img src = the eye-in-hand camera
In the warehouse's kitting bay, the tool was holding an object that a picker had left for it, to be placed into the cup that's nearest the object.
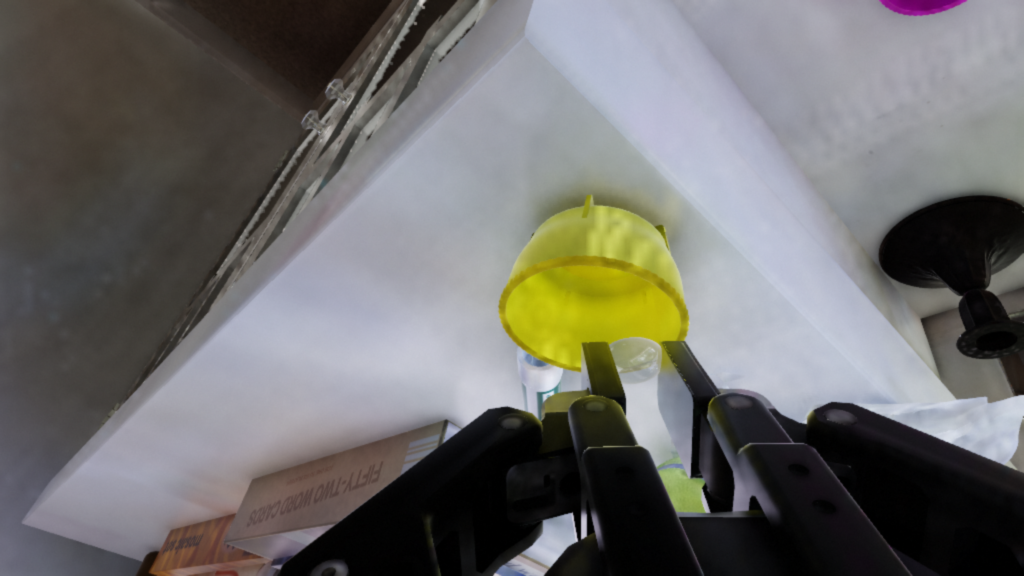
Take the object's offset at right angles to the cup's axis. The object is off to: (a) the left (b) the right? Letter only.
b
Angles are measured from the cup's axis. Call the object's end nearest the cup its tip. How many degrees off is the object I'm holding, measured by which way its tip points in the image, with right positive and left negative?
-10°
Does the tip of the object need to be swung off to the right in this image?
Yes.
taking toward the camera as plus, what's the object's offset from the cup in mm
+2.6 mm
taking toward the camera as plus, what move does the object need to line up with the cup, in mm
-2.6 mm
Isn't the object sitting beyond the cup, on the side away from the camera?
No
